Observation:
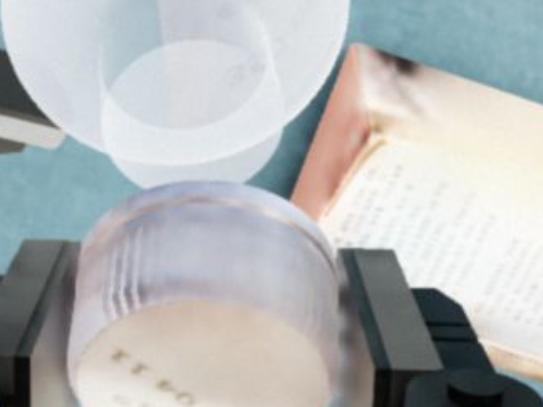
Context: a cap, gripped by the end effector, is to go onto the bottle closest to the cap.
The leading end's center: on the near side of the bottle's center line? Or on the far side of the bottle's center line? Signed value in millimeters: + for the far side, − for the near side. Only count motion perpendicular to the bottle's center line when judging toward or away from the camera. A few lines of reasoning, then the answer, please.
Leading end at (206, 275), bottle at (193, 121)
Gap along the axis ≈ 18.6 mm
Pushed straight on, it lands at (192, 194)
Its miss has a component of 71.0 px to the far side
Scale that way ≈ 6.08 px/mm
Offset = 71.0 / 6.08 = 11.7 mm
Answer: 11.7
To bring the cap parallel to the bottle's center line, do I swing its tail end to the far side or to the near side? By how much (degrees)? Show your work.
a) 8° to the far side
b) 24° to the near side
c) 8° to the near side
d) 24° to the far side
If it were straight, the cap would be seen about 38° from end-on
It's seen about 46° from end-on
Its tail end leans 46 - 38 = 8° to the far side, so its leading end points to the near side
Answer: c
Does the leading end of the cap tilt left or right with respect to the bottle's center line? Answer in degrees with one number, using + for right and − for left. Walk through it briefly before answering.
Leading end at (206, 275)
10 mm back along its center line: (205, 335)
If it were straight, that would be at (215, 326)
The difference has a component of 12.0 px left
At about 8.29 px/mm, that's 12.0 / 8.29 = 1.4 mm
Its tail end leans asin(1.4 / 10) = 8° that way, so its leading end points right
Answer: 8
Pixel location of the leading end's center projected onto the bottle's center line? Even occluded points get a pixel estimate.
(208, 198)
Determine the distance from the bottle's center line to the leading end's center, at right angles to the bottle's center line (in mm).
11.8
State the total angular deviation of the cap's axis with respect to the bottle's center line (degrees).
11
